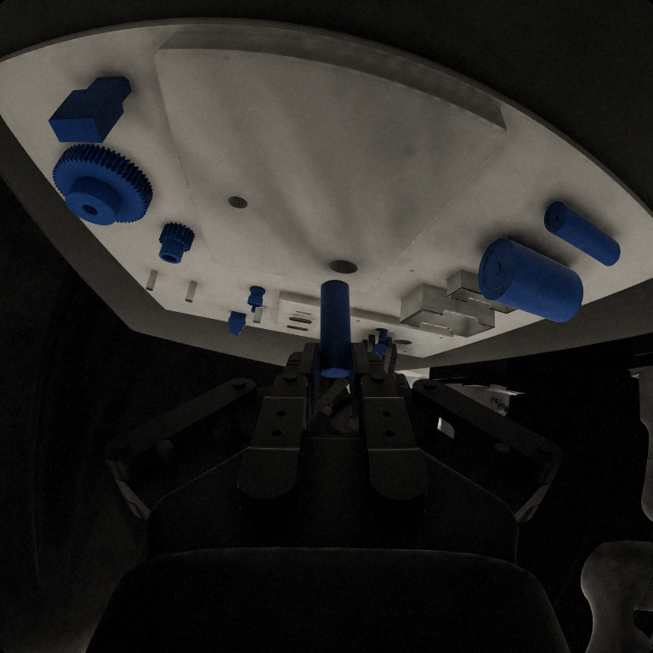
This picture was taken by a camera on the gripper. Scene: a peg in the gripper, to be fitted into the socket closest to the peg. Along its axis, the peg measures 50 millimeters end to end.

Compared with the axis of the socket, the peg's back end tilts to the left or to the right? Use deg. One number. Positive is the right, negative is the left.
8
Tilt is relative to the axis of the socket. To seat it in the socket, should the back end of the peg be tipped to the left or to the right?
left
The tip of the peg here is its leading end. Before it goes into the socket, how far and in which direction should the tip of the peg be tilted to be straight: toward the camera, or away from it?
10° toward the camera
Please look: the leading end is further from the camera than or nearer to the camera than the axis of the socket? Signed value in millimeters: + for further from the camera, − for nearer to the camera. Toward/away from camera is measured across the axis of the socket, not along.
0
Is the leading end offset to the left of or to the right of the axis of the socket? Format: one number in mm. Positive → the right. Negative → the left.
-3
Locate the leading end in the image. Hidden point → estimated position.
(334, 287)
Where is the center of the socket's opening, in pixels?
(343, 267)
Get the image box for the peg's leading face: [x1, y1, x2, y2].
[320, 279, 349, 294]
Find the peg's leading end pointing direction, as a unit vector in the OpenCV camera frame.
[0.01, -0.91, 0.42]
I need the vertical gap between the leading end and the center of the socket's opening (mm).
13 mm
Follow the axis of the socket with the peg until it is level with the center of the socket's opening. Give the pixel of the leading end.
(337, 266)
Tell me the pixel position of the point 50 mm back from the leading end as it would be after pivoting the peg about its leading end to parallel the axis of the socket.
(321, 375)
